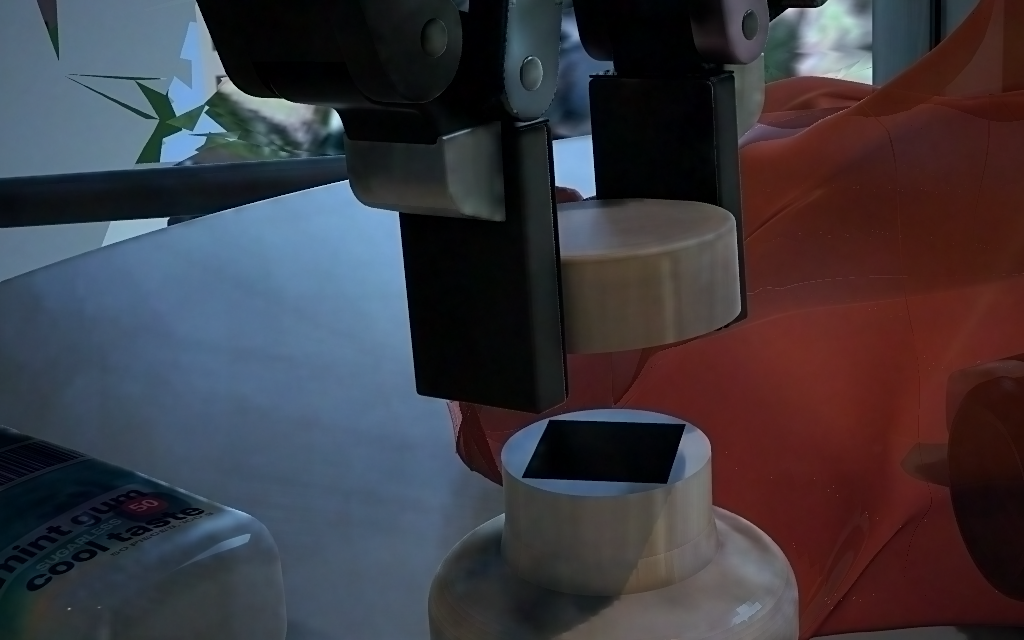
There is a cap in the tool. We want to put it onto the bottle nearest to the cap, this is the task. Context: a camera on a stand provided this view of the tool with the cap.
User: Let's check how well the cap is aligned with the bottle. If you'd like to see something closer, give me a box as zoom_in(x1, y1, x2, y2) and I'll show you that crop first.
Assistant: zoom_in(330, 120, 830, 620)
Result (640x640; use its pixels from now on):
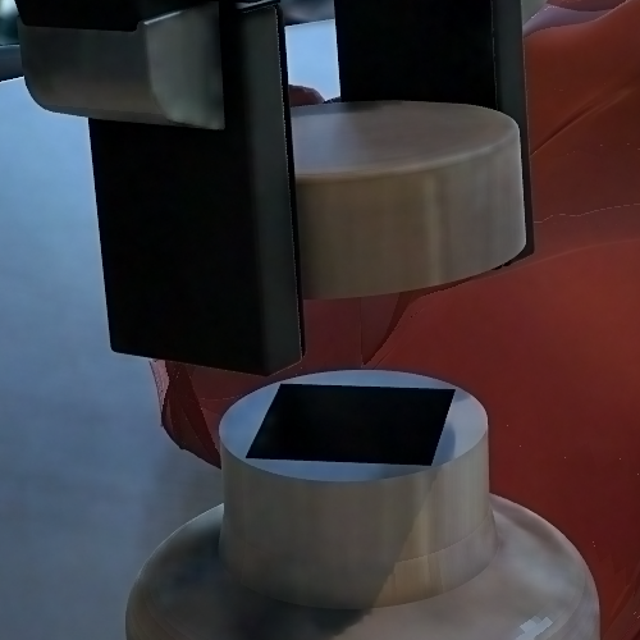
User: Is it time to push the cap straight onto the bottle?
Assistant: No. Tilt the cap's back end 6 deg towards the camera, pivoting on its leading end. Move the cap 7 mm away from the camera. Then guide it straight on.
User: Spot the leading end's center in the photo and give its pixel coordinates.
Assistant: x=344, y=250
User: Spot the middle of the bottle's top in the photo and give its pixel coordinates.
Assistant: x=352, y=422
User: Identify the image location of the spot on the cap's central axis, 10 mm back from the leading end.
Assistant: x=337, y=161
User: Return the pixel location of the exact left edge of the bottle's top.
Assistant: x=217, y=428
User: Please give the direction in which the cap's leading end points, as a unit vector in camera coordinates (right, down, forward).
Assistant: [0.09, 0.97, 0.24]
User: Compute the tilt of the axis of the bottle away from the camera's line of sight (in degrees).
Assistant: 66
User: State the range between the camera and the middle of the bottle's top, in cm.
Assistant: 28.8 cm
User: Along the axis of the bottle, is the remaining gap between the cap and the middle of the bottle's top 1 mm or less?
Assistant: No
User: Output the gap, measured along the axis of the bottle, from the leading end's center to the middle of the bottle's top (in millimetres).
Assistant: 24
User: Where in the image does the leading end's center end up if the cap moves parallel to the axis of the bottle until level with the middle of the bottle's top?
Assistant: x=353, y=450
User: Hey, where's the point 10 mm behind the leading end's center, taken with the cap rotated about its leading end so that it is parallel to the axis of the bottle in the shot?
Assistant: x=341, y=163
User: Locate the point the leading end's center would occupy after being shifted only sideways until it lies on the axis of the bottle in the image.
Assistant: x=344, y=227
